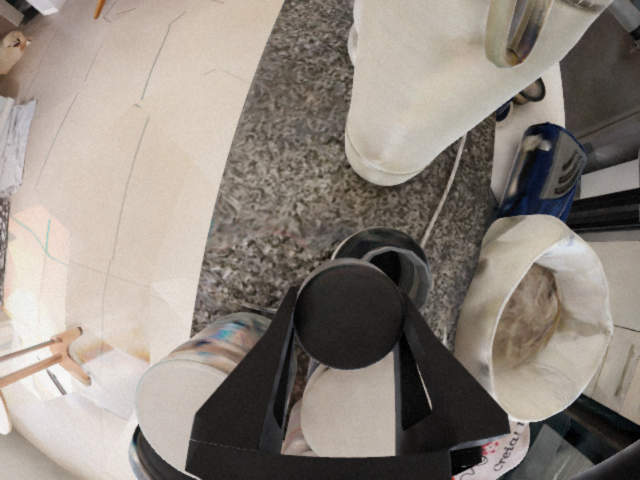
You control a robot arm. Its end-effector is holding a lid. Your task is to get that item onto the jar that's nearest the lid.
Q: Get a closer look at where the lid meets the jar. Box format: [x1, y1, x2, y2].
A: [240, 180, 500, 440]
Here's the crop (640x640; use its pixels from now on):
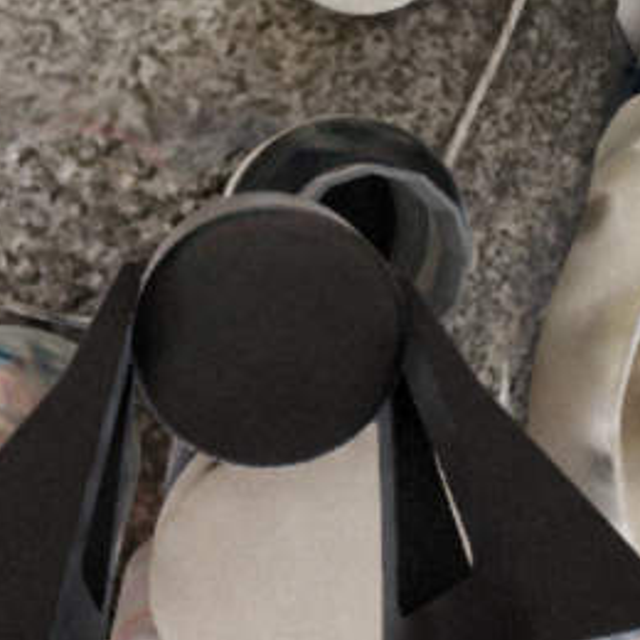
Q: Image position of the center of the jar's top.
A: (379, 264)
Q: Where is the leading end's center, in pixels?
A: (262, 312)
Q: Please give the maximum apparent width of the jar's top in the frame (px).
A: 195 px
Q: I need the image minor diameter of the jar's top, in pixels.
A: 184 px
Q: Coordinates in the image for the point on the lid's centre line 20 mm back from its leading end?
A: (273, 347)
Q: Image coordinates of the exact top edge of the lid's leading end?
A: (264, 190)
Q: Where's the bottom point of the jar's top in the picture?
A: (376, 359)
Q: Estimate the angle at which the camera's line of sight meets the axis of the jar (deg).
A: 15.2°
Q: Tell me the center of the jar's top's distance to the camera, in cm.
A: 15.7 cm
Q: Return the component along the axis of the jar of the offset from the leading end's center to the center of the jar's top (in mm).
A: 12 mm
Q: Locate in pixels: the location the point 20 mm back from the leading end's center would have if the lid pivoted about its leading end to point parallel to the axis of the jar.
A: (271, 337)
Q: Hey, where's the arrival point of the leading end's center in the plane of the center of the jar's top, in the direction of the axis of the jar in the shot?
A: (258, 301)
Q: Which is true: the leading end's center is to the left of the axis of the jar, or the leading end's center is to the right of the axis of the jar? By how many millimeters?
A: Left, 25 mm
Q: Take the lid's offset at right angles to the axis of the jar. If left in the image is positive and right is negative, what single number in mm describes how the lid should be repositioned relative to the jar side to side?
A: -25 mm
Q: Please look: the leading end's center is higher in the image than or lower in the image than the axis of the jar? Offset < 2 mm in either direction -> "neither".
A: Lower
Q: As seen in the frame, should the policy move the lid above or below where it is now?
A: Above
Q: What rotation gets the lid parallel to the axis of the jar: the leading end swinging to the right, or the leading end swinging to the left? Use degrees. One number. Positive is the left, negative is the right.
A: -1.0
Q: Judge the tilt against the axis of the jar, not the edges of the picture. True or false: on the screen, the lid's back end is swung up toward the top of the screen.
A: False
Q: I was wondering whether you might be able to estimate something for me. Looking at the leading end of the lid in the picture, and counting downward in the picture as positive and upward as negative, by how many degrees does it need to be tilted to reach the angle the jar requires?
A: +5.2°
